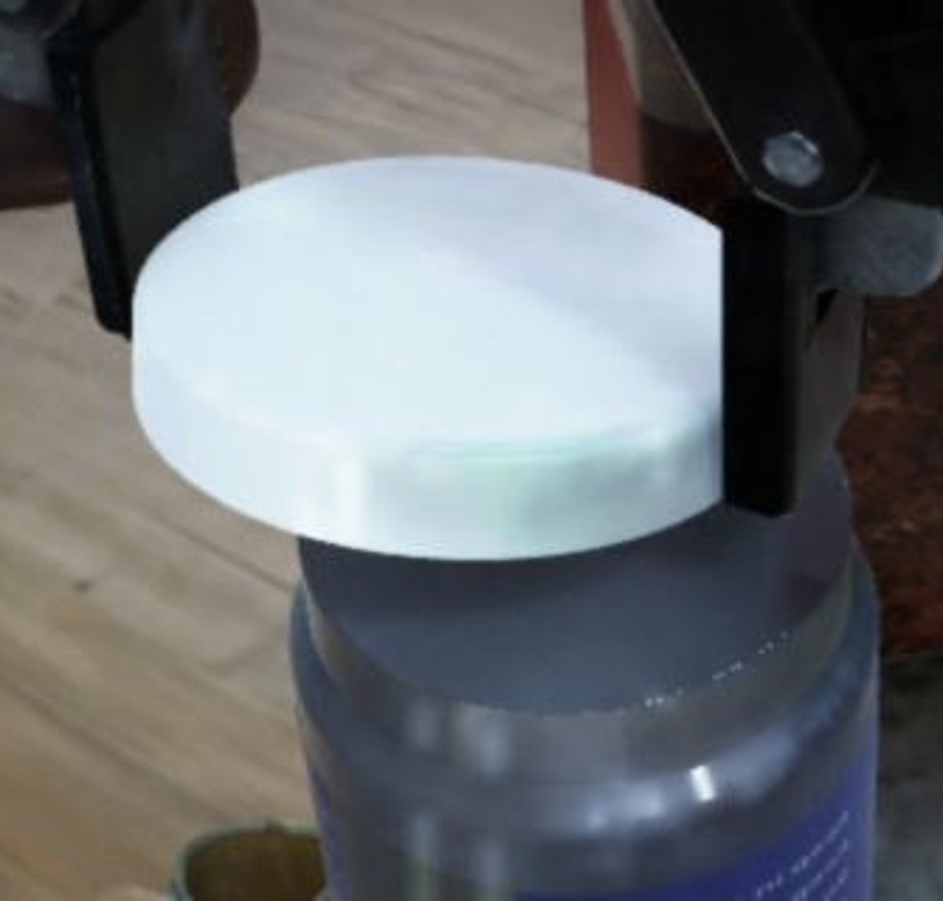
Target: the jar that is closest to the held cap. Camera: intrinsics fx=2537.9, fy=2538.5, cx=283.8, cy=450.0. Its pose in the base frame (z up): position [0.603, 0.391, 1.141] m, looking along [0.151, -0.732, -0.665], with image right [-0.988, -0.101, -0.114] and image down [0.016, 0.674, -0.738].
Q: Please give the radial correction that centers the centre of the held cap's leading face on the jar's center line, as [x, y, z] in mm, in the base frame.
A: [-11.4, 2.5, 0.0]
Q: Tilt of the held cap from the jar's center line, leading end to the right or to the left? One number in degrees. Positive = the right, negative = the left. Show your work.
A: Leading end at [453, 386]
10 mm back along its center line: [457, 300]
If it were straight, that would be at [446, 311]
The difference has a component of 11.3 px to the right
At about 10.01 px/mm, that's 11.3 / 10.01 = 1.1 mm
Its top leans asin(1.1 / 10) = 6° that way, so its leading end points to the left
Answer: -6
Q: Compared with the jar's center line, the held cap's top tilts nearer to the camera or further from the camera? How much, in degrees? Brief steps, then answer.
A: If it were straight, the held cap would be seen about 49° from end-on
It's seen about 61° from end-on
Its top leans 61 - 49 = 12° further from the camera, so its leading end points nearer to the camera
Answer: 12° further
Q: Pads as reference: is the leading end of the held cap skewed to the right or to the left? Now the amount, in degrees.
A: 0°
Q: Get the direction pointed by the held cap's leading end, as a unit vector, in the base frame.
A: [0.10, 0.20, -0.97]
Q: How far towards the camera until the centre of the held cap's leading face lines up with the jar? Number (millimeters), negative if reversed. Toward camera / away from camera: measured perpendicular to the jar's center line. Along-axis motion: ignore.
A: 3.4
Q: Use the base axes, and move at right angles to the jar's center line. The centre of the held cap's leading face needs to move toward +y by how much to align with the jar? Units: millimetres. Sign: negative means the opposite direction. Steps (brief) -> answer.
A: Move to the right ≈ 11.2 mm, along [-1.00, -0.08, 0.00]
Move further from the camera ≈ -3.4 mm, along [0.08, -1.00, 0.00]
y: 11.2 × -0.08 + -3.4 × -1.0 = 2.5 mm
Answer: 2.5
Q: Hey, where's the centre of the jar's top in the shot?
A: [570, 504]
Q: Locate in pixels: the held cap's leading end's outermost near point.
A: [467, 565]
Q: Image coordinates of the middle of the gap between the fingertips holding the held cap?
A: [462, 411]
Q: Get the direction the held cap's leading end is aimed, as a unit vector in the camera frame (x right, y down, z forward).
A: [0.00, 0.86, 0.51]
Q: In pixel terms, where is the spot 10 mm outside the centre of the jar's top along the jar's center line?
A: [566, 433]
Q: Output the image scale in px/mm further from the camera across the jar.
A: 6.6
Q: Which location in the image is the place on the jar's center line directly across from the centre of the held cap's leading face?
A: [564, 400]
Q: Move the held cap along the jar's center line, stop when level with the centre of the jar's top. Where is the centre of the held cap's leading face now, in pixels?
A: [462, 489]
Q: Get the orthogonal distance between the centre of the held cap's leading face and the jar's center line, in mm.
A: 11.7
